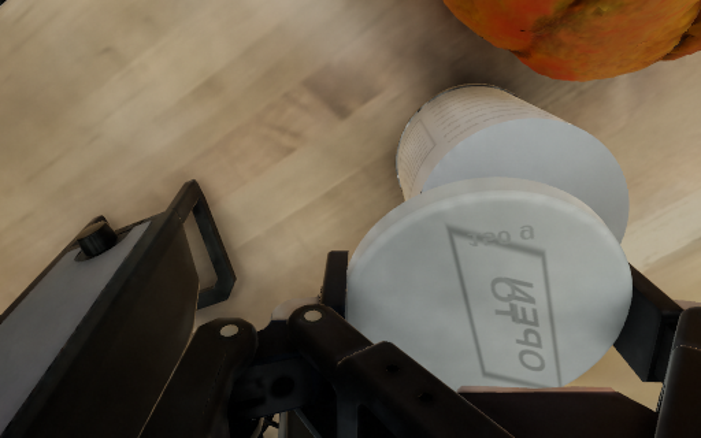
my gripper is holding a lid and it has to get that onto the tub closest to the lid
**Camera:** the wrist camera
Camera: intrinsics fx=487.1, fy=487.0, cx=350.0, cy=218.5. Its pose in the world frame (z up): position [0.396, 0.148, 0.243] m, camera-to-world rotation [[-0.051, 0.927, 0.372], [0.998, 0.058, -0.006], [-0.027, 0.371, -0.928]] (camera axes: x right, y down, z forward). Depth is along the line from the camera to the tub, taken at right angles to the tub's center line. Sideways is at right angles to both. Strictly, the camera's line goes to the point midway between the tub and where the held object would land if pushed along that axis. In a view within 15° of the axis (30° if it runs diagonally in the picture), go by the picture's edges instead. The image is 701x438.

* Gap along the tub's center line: 32.8 mm
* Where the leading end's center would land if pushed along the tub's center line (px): [458, 249]
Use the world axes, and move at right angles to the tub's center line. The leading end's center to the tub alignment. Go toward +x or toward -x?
-x
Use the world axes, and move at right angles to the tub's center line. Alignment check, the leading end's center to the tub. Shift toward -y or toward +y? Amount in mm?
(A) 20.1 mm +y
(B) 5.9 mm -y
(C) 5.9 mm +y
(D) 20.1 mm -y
A
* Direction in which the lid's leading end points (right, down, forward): [0.03, -0.51, 0.86]
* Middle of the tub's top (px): [520, 223]
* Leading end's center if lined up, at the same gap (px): [554, 267]
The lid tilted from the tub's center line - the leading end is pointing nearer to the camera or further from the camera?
Nearer
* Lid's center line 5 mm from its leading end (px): [481, 308]
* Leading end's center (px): [478, 297]
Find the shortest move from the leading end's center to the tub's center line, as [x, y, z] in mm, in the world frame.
[-11.1, 20.1, 0.0]
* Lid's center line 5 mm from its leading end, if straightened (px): [481, 306]
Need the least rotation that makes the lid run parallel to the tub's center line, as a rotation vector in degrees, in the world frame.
[0, -9, 0]
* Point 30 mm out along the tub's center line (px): [550, 263]
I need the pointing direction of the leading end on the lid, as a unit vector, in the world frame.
[-0.16, 0.00, -0.99]
